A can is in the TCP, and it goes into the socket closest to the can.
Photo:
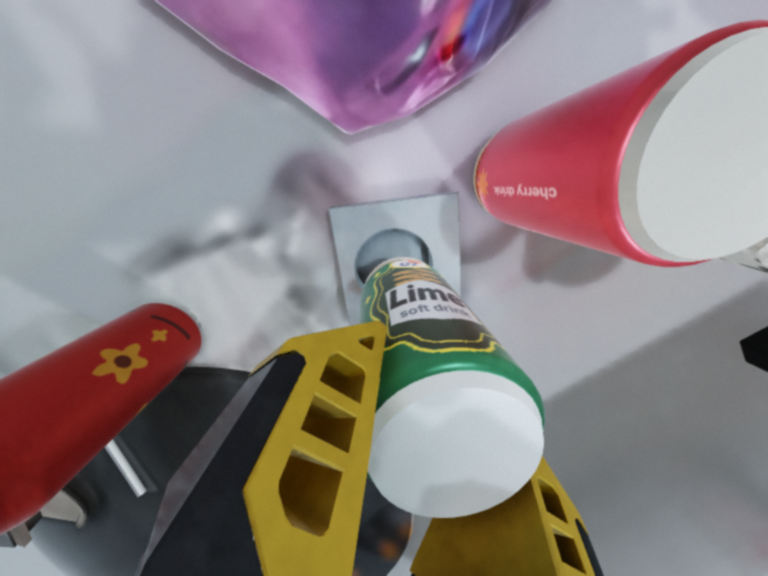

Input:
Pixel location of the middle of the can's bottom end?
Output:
[402, 294]
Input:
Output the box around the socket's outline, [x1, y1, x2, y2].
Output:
[354, 228, 432, 304]
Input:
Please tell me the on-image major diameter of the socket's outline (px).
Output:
79
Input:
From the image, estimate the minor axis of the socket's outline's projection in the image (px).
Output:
75
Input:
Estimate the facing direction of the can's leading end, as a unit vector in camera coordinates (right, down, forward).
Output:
[-0.06, -0.34, 0.94]
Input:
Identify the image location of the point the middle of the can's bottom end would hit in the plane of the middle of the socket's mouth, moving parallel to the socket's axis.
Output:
[399, 285]
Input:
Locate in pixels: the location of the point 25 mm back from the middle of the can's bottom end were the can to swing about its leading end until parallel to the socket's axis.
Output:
[406, 310]
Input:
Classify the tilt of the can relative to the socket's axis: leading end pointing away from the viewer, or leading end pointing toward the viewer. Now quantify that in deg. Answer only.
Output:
0.3° away
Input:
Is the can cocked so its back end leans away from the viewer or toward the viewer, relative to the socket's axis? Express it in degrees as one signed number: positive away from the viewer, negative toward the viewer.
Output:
-0.3
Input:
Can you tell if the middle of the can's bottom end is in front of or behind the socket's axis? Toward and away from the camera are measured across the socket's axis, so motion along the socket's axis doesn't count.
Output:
behind
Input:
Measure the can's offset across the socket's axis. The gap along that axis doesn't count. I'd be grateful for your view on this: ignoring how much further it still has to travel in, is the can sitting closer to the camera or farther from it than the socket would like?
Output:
farther
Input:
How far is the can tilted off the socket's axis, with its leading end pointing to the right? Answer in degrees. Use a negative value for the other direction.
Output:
-1.1
